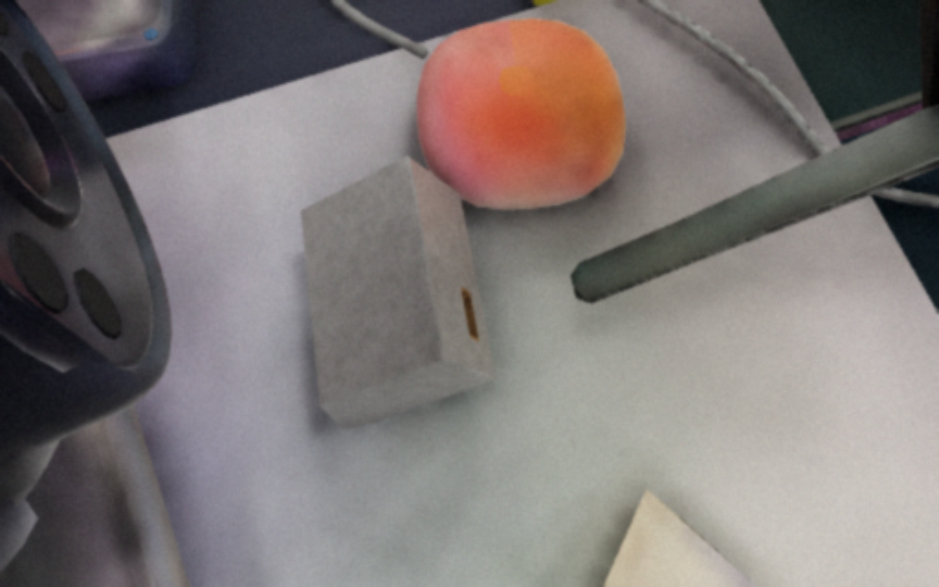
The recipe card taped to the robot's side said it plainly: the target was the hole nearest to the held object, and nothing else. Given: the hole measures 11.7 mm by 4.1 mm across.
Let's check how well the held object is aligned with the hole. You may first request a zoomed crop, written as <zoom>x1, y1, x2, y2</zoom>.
<zoom>410, 160, 750, 500</zoom>
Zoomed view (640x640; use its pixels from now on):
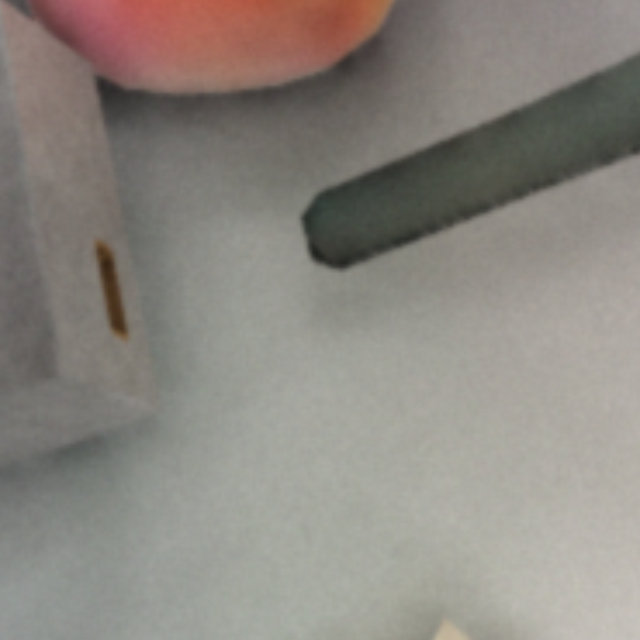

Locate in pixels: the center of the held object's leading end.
(309, 239)

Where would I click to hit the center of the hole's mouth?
(111, 289)

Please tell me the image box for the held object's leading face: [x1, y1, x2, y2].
[299, 208, 319, 272]

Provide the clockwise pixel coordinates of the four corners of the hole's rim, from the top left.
(95, 243), (111, 252), (127, 335), (111, 328)

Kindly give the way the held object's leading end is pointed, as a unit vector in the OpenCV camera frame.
[-0.84, 0.37, 0.39]

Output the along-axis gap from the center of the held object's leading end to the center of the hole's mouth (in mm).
27.7

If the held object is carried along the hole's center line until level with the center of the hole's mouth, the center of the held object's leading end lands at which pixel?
(107, 318)

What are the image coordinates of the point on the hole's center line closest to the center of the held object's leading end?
(308, 211)

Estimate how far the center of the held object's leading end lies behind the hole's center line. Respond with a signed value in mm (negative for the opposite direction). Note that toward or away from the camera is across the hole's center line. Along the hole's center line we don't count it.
-4.2

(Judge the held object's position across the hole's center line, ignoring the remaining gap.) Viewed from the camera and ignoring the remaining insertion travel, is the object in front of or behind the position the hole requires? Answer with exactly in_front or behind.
in_front

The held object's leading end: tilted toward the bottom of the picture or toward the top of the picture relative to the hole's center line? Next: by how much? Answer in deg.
1° down

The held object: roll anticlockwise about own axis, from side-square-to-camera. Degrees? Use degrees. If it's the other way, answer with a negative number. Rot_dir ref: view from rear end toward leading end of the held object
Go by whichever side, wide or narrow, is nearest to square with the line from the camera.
-32
